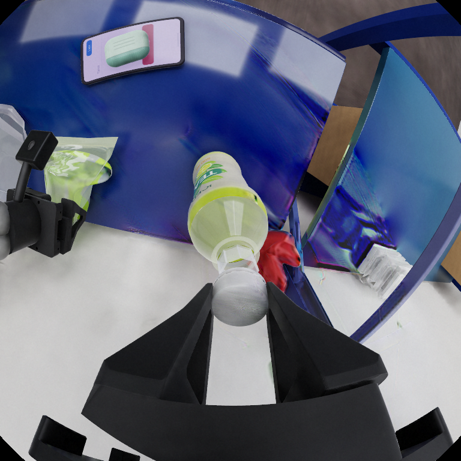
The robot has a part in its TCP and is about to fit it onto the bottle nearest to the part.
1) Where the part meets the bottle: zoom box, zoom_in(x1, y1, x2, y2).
zoom_in(190, 230, 300, 340)
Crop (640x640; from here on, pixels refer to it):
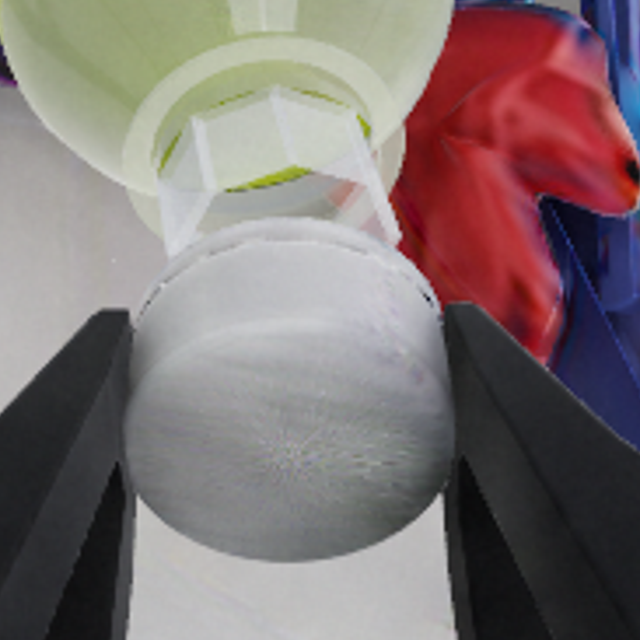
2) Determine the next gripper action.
Tilt the part's back end 8° right and 11° farther from the camera, pivoting on its leading end. Move the part 2.3 mm right and 3.0 mm closer to the camera. Then slide it straight on.
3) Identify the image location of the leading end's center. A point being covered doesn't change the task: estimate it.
(288, 347)
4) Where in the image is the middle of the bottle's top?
(287, 246)
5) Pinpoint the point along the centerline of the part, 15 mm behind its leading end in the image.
(289, 450)
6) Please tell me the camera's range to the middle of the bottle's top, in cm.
12.9 cm
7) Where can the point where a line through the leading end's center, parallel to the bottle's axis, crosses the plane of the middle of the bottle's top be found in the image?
(270, 270)
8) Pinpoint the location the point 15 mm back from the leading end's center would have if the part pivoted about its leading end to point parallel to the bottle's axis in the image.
(317, 467)
